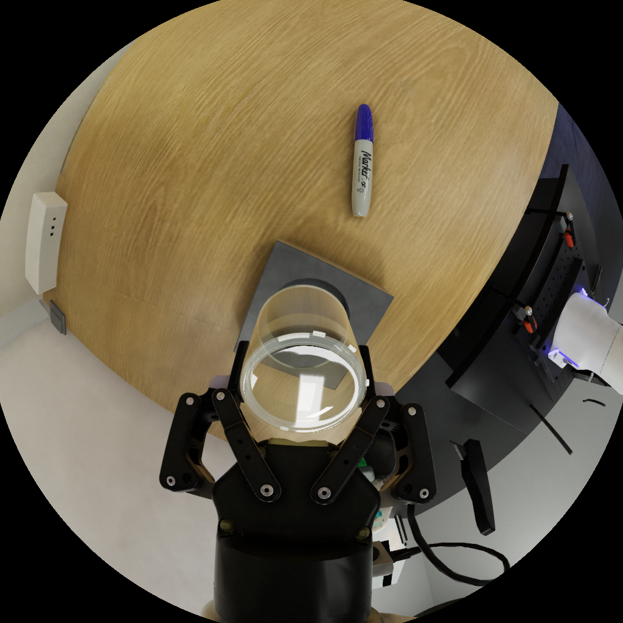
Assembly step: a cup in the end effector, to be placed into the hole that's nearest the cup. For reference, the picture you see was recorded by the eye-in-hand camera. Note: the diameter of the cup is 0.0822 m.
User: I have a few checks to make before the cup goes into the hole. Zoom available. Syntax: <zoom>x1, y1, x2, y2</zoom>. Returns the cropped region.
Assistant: <zoom>160, 200, 370, 410</zoom>
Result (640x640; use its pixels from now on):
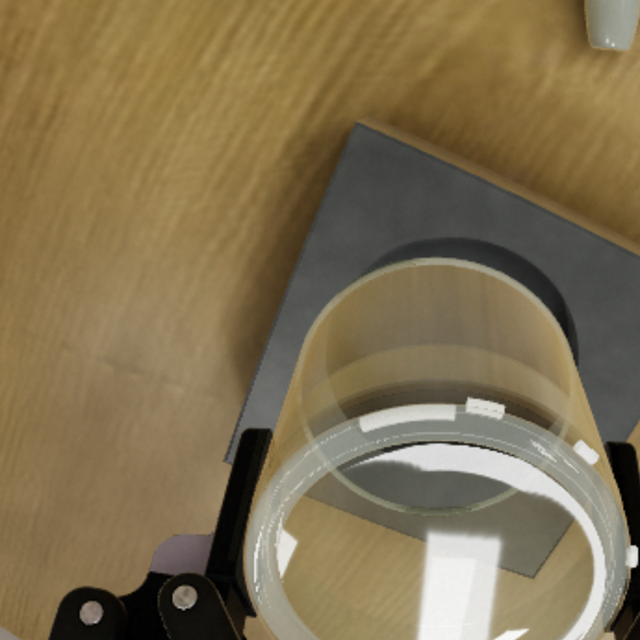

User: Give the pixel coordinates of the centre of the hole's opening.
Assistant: (450, 362)

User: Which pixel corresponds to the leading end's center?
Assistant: (434, 394)

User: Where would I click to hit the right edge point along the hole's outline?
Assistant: (578, 364)

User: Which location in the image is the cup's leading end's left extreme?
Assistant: (293, 392)

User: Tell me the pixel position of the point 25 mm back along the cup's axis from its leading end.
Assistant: (434, 434)

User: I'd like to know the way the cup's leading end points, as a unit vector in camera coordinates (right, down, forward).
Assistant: [-0.04, -0.34, 0.94]

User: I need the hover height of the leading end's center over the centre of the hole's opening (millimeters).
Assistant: 32.3

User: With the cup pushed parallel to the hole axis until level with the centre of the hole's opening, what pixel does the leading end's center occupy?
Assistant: (436, 352)

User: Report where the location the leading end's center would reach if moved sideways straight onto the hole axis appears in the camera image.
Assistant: (451, 406)

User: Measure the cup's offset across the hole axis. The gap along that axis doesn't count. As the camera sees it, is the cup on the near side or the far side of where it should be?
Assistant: the near side

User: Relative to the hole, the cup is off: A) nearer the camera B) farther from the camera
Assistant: A

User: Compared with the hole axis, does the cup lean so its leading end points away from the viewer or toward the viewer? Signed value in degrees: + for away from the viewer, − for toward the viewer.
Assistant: 2

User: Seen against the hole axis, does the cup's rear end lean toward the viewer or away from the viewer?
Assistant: toward
